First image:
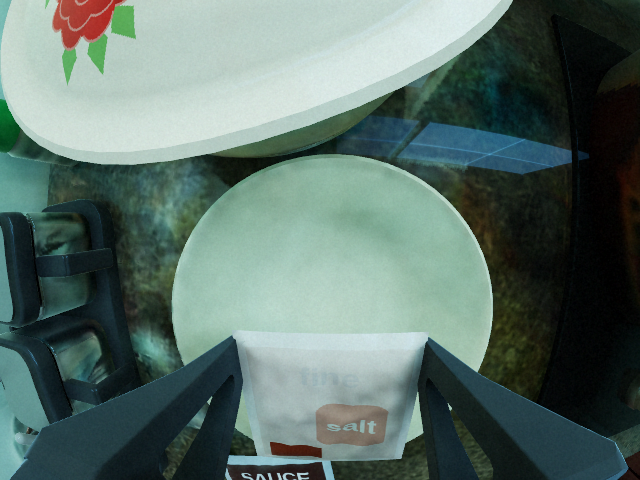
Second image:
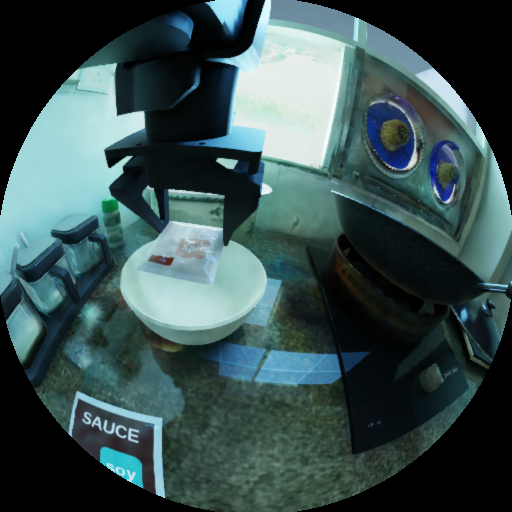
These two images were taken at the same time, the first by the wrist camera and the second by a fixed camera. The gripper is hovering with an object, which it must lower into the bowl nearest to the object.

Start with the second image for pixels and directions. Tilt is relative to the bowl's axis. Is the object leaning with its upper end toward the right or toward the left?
Its upper end is leaning toward the left.

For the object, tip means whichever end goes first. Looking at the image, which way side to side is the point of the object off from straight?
Right

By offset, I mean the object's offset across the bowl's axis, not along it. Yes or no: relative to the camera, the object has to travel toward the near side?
No

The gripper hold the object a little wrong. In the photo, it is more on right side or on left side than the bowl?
Left side

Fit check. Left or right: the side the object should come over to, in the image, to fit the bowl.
Right

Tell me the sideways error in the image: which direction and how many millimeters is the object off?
Left, 6.4 mm

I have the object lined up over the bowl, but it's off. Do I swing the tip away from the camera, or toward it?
Toward the camera.

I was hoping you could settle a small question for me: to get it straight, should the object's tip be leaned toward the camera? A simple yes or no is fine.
Yes

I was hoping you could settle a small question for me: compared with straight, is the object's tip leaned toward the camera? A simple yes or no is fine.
No
